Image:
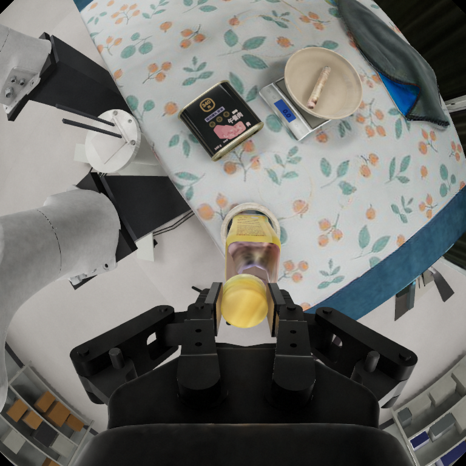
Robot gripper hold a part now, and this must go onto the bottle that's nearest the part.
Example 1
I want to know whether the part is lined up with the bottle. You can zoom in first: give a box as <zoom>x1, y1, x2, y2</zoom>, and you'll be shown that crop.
<zoom>190, 250, 290, 350</zoom>
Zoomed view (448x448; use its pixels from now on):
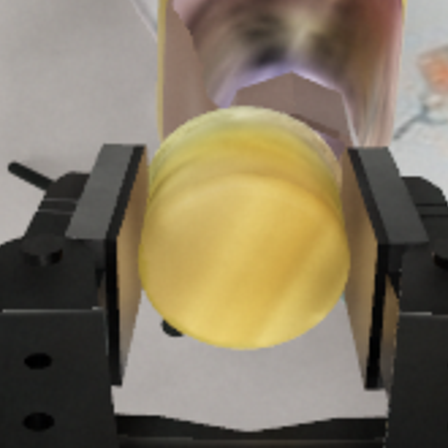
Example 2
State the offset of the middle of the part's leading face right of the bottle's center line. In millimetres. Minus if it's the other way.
-7.7
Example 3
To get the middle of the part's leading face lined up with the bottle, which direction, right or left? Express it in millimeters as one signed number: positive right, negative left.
+7.7
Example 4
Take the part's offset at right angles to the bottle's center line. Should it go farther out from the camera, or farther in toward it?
Farther out from the camera, 2.1 mm.
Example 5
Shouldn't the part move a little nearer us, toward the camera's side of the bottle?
No
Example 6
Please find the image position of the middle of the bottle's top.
(289, 184)
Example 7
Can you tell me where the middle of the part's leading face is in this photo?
(244, 195)
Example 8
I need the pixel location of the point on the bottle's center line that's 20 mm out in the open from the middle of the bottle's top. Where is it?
(294, 246)
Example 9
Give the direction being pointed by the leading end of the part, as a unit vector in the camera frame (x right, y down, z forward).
[0.04, -0.25, 0.97]
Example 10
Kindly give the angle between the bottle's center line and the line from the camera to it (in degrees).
29
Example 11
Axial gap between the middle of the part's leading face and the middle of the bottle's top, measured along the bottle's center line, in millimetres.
7.1 mm
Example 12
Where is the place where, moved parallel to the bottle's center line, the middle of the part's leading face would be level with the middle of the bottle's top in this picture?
(244, 175)
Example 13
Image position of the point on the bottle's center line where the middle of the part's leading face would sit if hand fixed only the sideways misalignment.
(291, 205)
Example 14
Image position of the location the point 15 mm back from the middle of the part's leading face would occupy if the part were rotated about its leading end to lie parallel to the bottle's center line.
(243, 244)
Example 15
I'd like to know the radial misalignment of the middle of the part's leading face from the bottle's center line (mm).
7.9
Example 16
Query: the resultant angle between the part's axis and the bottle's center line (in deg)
1
